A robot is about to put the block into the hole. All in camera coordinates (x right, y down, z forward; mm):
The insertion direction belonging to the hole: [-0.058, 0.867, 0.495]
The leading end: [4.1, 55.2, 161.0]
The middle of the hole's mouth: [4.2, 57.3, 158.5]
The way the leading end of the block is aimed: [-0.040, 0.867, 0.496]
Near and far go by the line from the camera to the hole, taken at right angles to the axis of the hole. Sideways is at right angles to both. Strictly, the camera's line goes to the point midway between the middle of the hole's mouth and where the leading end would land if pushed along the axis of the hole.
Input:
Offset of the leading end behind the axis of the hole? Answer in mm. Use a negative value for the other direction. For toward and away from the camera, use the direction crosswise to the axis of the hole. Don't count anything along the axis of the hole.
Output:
3.1
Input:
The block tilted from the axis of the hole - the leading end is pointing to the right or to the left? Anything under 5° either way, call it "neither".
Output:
neither
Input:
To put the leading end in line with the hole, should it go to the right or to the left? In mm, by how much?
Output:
right, 0.5 mm
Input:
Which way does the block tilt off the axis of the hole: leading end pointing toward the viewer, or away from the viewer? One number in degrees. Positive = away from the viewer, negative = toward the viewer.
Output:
0
